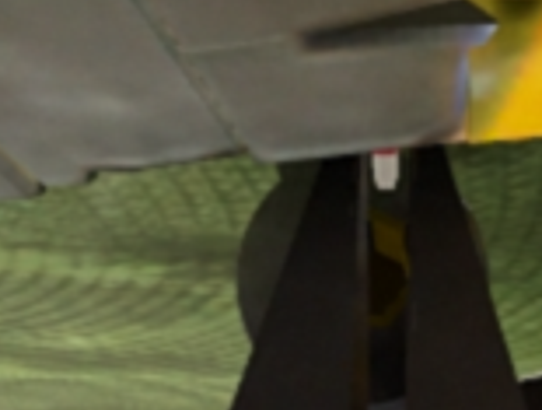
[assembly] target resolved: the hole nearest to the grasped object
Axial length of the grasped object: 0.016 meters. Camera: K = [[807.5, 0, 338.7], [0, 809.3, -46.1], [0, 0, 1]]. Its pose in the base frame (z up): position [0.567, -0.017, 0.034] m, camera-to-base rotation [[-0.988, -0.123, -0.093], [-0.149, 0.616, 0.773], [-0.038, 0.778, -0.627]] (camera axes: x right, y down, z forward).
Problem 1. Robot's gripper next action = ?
Swing the grasped object's rear end 2.1 degrees to the left, pivoting on its leading end. Move the grasped object 3.7 mm to the left and 6.7 mm toward the viewer. Then push it straight in.
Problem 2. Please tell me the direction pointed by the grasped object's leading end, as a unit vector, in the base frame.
[-0.21, 0.98, 0.04]
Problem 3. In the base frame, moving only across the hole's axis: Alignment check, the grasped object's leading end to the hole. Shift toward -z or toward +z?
+z
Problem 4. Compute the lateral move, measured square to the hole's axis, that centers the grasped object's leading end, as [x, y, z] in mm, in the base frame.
[2.4, 0.6, 7.2]
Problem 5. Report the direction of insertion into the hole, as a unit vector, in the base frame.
[-0.24, 0.97, 0.00]
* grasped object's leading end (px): (385, 181)
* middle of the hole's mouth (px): (360, 264)
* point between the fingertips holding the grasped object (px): (383, 80)
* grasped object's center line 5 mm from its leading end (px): (384, 157)
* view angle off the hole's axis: 18.5 degrees
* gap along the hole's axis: 2.4 mm
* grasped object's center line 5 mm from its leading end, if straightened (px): (382, 159)
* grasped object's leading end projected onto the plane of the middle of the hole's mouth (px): (386, 191)
